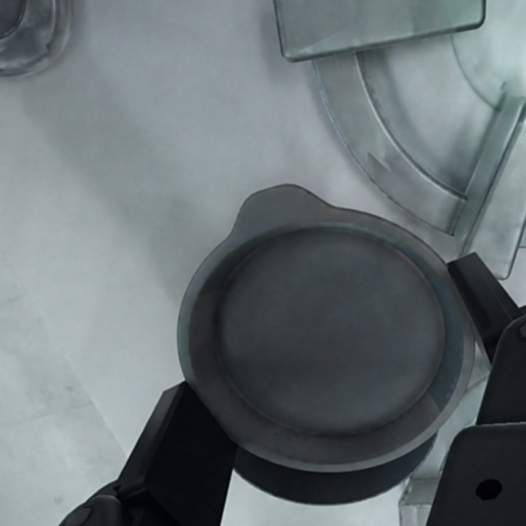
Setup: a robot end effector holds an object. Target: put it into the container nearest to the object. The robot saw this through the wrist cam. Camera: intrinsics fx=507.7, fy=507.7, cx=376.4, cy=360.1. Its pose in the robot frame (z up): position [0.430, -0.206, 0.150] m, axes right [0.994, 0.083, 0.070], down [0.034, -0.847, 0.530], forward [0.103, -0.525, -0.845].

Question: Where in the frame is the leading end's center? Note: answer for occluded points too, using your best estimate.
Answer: (330, 340)
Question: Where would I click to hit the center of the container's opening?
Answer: (327, 426)
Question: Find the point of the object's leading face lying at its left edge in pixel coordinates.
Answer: (209, 335)
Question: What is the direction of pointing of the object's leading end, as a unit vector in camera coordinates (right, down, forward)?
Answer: [-0.04, -0.48, 0.88]
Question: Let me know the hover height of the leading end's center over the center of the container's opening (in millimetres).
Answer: 3 mm
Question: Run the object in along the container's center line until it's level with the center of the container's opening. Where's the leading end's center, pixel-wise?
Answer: (330, 334)
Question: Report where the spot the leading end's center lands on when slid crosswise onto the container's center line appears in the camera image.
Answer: (327, 434)
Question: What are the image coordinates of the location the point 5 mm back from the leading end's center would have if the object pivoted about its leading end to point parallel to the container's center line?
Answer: (330, 351)
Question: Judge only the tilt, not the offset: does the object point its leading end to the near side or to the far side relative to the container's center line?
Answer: Far side
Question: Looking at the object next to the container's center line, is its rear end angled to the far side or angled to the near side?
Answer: Near side
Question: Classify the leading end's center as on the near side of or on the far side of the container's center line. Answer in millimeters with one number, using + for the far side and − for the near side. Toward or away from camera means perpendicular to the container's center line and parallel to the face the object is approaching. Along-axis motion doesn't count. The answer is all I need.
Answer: -29
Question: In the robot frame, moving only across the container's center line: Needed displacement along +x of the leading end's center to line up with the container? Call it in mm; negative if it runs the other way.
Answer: 0
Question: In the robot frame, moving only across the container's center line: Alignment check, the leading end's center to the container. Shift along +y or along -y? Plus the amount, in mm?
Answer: -y, 29 mm
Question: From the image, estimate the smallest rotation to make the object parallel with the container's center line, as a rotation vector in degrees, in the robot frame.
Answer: [3, 2, 0]
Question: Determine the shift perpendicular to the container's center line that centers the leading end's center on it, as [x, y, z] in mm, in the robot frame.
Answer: [0.3, -29.1, 0.0]
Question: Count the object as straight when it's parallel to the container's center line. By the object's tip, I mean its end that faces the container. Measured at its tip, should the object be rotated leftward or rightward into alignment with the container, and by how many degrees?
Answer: Leftward, 2°
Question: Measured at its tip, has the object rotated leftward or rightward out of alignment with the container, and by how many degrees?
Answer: Rightward, 2°
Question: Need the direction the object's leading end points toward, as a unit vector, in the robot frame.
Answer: [0.04, -0.06, -1.00]
